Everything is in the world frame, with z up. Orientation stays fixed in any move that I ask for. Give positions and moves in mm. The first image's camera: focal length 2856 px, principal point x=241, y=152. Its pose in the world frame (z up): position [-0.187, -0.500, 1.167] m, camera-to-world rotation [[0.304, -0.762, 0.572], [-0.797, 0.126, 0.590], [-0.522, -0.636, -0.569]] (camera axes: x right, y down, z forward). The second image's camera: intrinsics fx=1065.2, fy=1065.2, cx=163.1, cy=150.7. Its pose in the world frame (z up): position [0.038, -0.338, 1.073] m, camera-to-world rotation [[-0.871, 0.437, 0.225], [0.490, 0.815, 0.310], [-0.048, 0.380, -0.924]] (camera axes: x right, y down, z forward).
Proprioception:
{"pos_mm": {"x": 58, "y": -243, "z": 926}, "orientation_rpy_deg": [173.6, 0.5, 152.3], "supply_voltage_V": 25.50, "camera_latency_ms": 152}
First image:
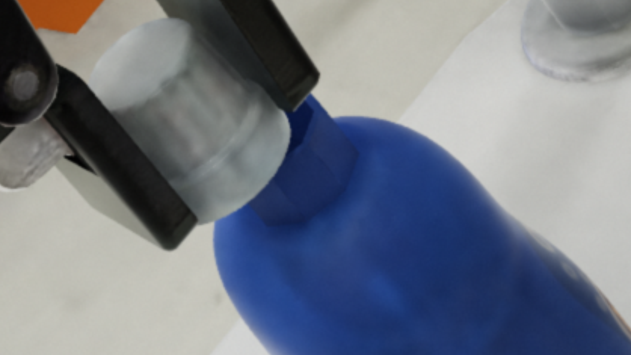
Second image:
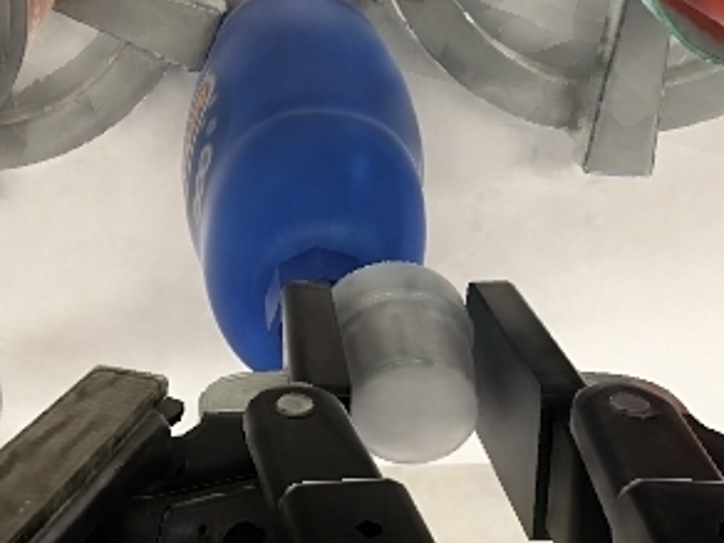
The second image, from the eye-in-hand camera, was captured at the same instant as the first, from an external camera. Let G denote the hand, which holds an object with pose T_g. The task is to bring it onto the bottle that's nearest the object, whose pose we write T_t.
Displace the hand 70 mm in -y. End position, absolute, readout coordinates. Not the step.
{"x": 58, "y": -313, "z": 926}

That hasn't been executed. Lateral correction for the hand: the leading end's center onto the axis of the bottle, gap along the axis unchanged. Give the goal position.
{"x": 68, "y": -245, "z": 926}
